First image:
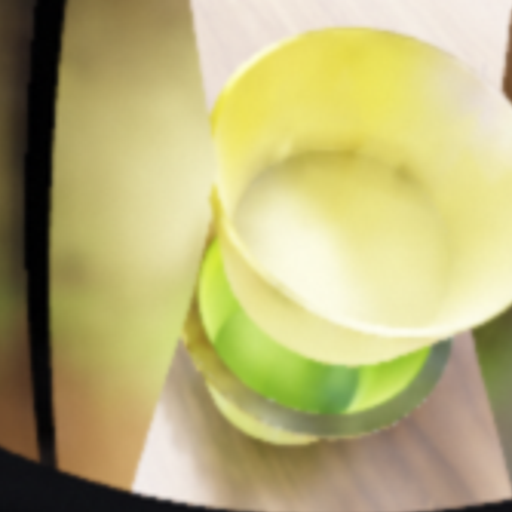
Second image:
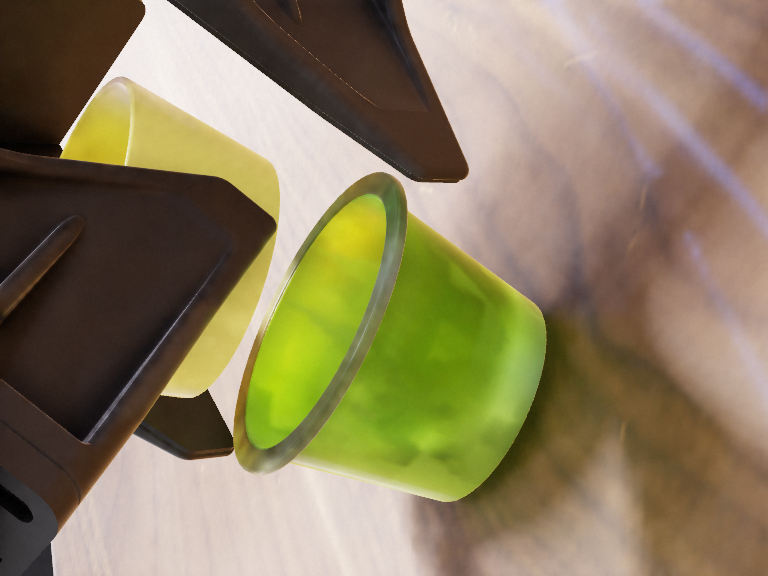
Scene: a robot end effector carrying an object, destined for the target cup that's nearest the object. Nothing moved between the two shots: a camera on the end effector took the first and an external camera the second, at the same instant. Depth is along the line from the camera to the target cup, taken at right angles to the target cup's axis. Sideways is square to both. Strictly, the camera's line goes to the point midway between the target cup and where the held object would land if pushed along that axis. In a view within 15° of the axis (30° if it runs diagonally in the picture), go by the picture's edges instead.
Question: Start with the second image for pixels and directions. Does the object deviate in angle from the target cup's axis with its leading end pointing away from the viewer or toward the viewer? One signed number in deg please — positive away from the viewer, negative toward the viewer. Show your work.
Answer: Leading end at [224, 277]
10 mm back along its center line: [170, 259]
If it were straight, that would be at [171, 253]
The difference has a component of 0.8 px toward the viewer
At about 1.35 px/mm, that's 0.8 / 1.35 = 0.6 mm
Its back end leans asin(0.6 / 10) = 3° that way, so its leading end points away from the viewer
Answer: 3

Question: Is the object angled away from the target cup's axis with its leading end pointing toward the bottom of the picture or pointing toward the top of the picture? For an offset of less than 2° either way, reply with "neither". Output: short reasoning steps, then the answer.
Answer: Leading end at [224, 277]
10 mm back along its center line: [170, 259]
If it were straight, that would be at [171, 253]
The difference has a component of 6.6 px toward the bottom of the picture
At about 6.0 px/mm, that's 6.6 / 6.0 = 1.1 mm
Its back end leans asin(1.1 / 10) = 6° that way, so its leading end points toward the top of the picture
Answer: Up

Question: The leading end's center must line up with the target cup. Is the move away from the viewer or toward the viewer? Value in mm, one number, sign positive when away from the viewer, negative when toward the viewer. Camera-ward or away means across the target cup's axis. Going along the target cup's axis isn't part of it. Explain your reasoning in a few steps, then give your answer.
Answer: The second image: leading end at [224, 277], target cup at [312, 319]
The first image: leading end at [343, 248], target cup at [321, 296]
Let g be the gap along the axis, d the offset away from the second image's camera, and s the offset downward in the second image
s ≈ -0.1 mm
In the second image it looks 16.4 mm out along the axis: 0.95 g + 0.3 d = 16.4
In the first image it looks -0.4 mm across the axis (right is positive): -0.92 d - 0.4 s = -0.4
Solving: g = 17.1 mm, d = 0.5 mm
Answer: -0.5
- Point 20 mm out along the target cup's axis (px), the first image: [350, 241]
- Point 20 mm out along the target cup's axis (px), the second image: [209, 271]
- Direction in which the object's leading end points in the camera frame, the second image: [0.87, 0.30, 0.38]
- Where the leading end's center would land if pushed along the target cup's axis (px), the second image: [311, 318]
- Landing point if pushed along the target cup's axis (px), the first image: [319, 294]
